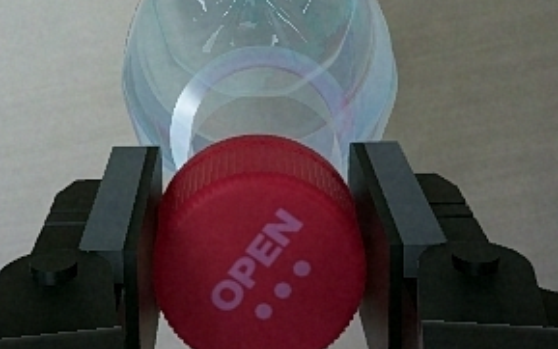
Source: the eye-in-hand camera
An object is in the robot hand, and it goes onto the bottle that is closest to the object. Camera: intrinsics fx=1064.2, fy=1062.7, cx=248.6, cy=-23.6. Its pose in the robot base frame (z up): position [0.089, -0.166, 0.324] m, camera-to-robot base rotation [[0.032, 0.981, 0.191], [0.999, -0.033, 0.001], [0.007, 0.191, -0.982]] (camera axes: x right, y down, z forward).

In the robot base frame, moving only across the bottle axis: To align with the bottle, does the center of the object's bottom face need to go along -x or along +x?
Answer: -x

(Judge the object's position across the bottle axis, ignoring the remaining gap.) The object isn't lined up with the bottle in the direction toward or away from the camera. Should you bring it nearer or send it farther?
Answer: Nearer

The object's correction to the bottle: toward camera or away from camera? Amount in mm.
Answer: Toward camera, 2.4 mm.

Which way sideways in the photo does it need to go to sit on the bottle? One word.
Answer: right

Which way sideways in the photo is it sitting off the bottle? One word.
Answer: left

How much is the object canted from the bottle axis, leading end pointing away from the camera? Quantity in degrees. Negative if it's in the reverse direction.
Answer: +1

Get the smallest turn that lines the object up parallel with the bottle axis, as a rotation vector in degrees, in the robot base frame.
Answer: [1, 1, 0]

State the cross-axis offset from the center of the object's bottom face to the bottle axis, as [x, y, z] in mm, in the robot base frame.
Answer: [-2.5, 1.5, 0.0]

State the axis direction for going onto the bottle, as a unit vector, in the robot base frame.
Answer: [0.00, 0.00, -1.00]

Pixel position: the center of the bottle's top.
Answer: x=262, y=136

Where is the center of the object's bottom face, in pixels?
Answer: x=257, y=229

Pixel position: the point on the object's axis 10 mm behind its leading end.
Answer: x=258, y=260

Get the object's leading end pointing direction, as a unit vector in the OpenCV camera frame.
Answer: [-0.02, -0.18, 0.98]

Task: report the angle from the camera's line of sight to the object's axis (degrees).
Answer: 24

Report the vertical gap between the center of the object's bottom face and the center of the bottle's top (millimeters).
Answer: 32.4

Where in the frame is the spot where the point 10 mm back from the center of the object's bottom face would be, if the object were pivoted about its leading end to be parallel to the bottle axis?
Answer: x=258, y=261

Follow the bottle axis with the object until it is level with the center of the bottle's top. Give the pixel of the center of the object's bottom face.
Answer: x=254, y=150
